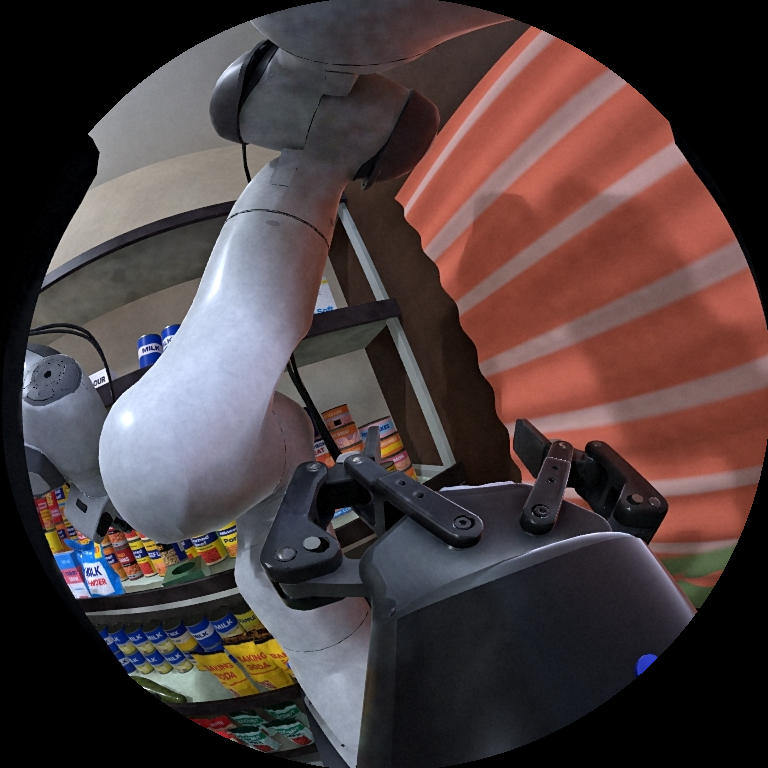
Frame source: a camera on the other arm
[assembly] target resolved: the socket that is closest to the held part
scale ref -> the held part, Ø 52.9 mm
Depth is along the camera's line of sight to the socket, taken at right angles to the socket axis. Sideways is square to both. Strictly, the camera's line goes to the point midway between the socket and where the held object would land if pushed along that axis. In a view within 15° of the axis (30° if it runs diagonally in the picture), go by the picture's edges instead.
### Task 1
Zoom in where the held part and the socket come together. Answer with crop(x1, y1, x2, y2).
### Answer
crop(130, 530, 230, 630)
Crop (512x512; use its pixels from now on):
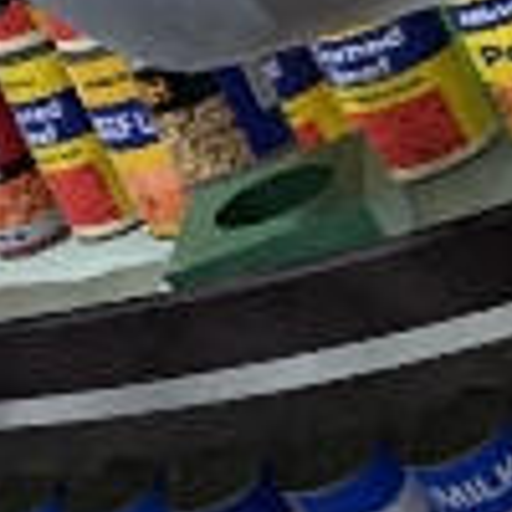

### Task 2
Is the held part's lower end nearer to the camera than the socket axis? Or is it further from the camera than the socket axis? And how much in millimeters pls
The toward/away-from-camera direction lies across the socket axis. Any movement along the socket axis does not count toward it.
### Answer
Can't tell exactly from this view: probably between 8.0 mm nearer and 21.0 mm further. I'd look again from closer, or from another side.

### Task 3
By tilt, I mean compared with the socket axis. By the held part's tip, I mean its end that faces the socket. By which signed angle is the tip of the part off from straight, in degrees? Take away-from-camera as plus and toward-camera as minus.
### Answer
-7°

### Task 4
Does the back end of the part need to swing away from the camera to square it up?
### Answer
No

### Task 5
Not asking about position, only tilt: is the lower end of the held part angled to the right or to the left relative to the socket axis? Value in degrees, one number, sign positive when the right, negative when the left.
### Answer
-2

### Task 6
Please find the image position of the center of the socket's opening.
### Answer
[274, 195]

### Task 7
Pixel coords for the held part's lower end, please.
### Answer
[244, 166]

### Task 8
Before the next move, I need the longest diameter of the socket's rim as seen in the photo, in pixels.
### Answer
133 px

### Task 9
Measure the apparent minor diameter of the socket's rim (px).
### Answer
41 px

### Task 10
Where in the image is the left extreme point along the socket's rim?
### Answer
[213, 223]

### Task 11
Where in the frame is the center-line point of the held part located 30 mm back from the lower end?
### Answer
[206, 91]

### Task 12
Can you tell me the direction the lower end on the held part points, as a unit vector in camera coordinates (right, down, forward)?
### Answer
[0.45, 0.88, -0.17]

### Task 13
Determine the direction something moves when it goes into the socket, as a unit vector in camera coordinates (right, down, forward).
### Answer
[0.37, 0.93, -0.07]

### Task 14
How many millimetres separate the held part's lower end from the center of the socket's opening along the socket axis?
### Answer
15.1 mm

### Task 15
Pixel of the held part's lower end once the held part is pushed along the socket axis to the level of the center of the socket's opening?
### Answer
[264, 202]
